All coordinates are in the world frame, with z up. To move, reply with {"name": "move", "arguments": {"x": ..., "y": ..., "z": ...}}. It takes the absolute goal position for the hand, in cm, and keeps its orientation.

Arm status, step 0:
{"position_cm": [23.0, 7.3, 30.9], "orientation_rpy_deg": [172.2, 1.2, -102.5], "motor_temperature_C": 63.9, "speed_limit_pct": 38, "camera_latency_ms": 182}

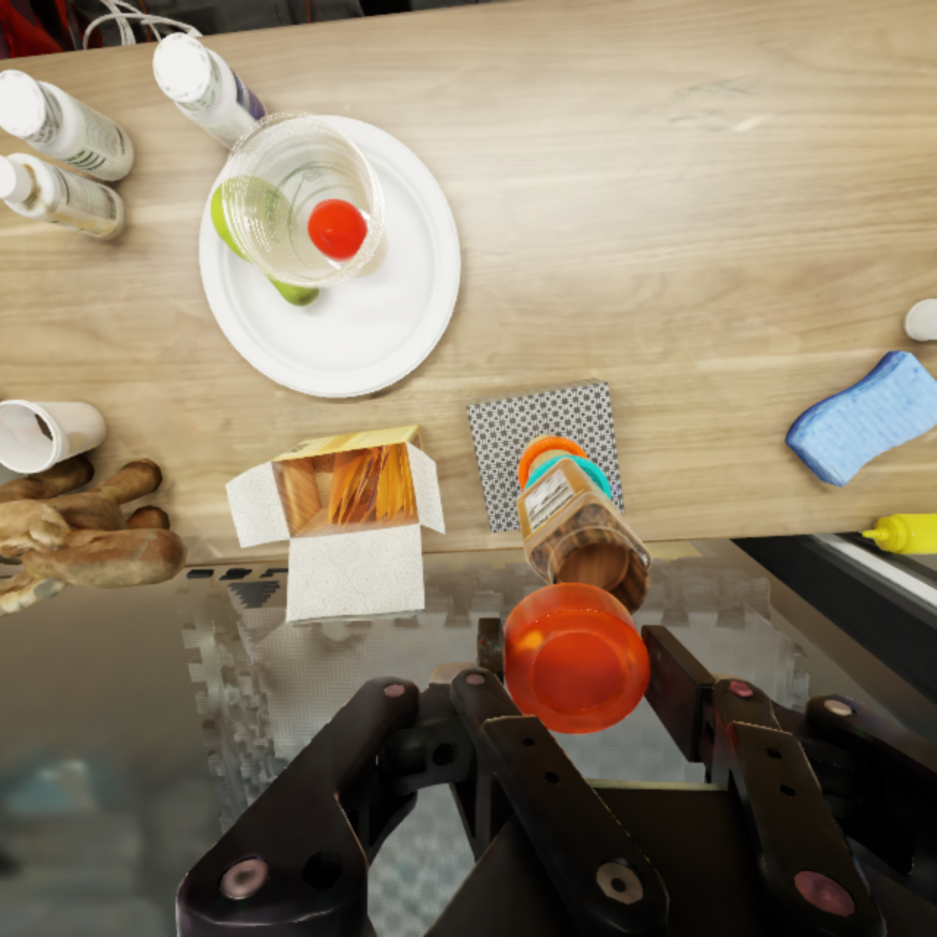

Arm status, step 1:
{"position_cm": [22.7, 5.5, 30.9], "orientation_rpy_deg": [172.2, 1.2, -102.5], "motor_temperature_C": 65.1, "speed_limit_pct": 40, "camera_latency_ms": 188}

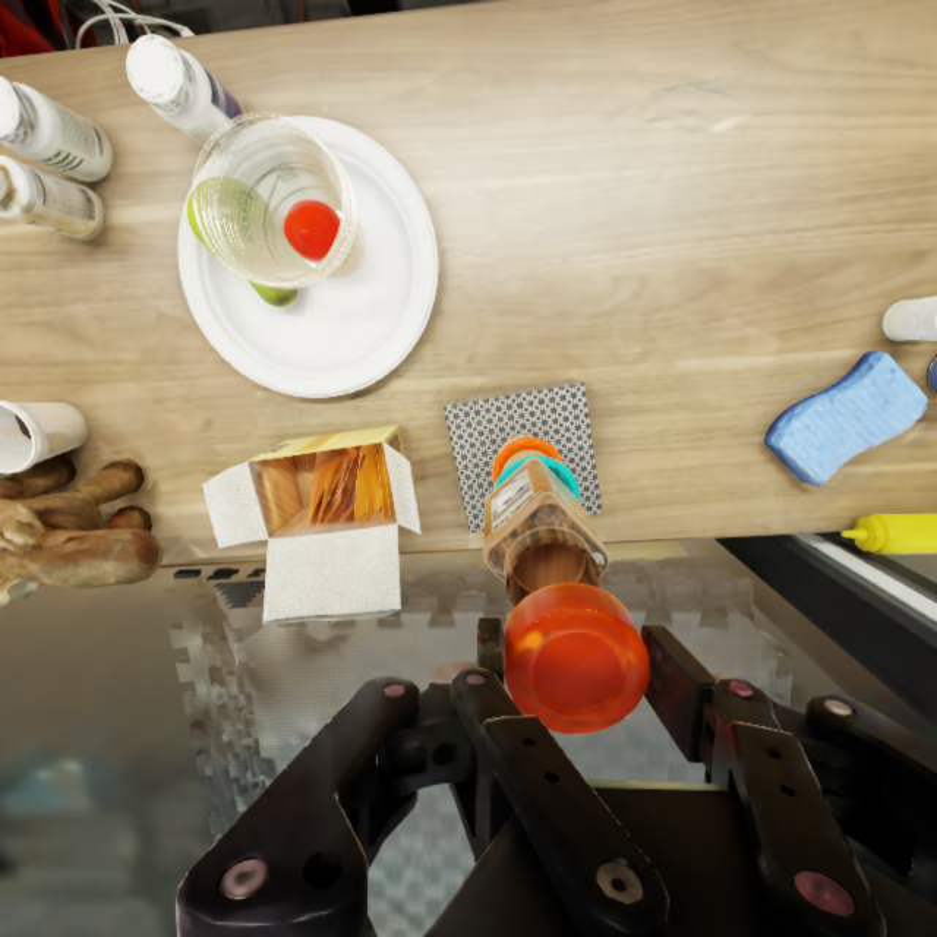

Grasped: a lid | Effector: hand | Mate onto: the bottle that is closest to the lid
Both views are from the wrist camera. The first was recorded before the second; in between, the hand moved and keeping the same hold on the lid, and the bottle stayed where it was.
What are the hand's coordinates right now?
[22.7, 5.5, 30.9]

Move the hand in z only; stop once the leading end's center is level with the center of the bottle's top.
{"name": "move", "arguments": {"x": 22.7, "y": 5.5, "z": 27.5}}

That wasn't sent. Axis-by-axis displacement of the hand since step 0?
[-0.3, -1.8, 0.0]

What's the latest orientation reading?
[172.2, 1.2, -102.5]
